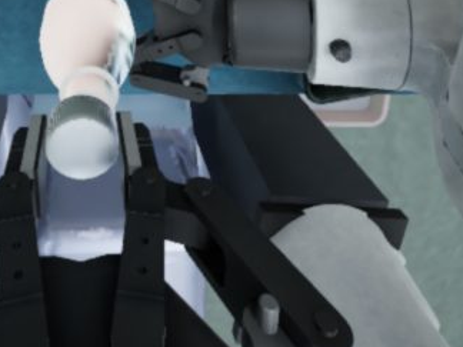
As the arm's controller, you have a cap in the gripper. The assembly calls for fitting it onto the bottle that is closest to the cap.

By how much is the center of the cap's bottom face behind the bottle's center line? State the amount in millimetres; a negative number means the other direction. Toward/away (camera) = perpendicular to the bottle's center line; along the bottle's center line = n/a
-0.4
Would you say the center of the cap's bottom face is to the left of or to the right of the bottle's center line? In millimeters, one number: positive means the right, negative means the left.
-3.9
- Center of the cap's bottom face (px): [82, 124]
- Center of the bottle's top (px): [89, 111]
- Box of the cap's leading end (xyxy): [48, 94, 115, 154]
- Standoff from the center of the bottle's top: 10.6 mm
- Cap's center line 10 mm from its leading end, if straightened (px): [82, 138]
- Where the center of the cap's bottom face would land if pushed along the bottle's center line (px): [81, 111]
